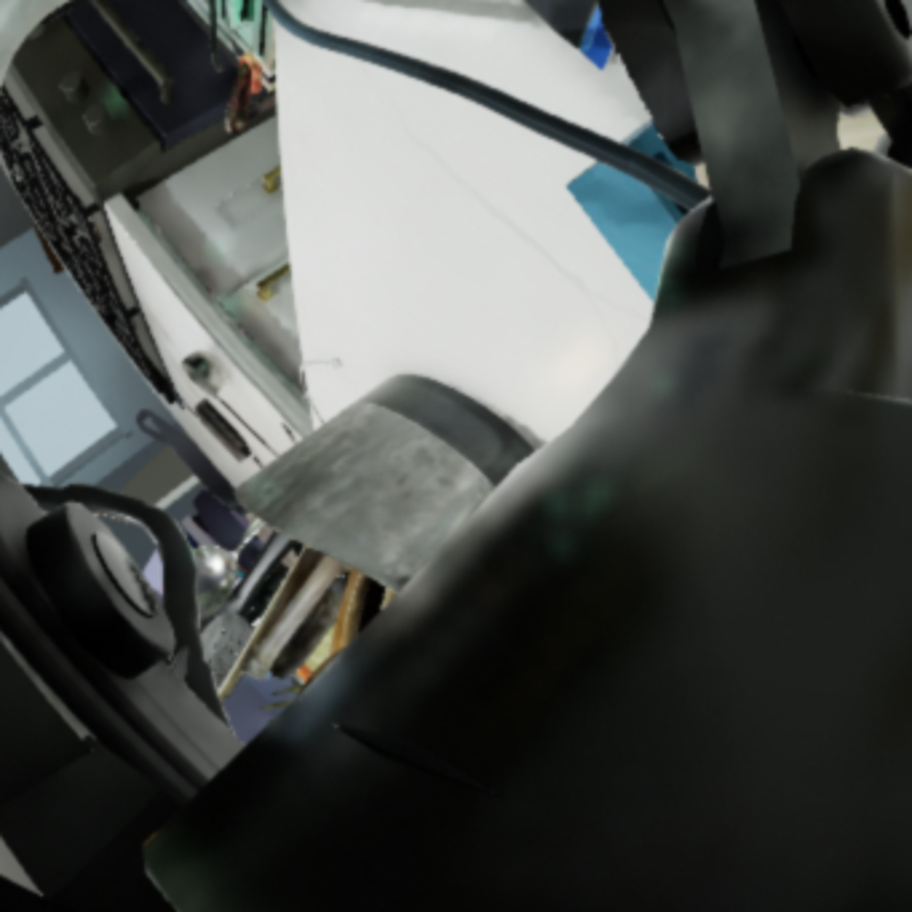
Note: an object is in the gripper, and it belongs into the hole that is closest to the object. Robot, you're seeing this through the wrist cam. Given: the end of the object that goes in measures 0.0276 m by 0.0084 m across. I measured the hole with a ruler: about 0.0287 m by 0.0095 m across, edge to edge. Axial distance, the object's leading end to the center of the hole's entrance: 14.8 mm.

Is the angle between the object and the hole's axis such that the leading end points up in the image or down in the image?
up
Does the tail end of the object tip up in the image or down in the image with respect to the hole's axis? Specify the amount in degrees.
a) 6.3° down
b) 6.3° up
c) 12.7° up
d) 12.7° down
d
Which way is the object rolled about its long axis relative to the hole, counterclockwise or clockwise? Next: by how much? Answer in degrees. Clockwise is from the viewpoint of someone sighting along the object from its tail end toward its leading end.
3.2° clockwise
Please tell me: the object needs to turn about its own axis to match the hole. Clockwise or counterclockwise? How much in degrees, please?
3.2° counterclockwise
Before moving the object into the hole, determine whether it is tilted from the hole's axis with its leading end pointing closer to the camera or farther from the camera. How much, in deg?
11.9° farther
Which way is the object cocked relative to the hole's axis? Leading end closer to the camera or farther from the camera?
farther
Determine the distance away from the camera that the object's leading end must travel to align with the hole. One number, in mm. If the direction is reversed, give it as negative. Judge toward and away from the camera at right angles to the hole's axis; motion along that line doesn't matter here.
0.5
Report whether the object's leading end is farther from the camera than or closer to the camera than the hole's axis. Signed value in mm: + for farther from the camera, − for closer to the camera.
-0.5
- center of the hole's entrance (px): [679, 191]
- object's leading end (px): [708, 179]
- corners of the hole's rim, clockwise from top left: [644, 163], [661, 149], [712, 219], [697, 234]
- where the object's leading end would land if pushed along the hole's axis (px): [679, 194]
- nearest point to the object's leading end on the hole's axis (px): [707, 176]
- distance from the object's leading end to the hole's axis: 1.0 mm
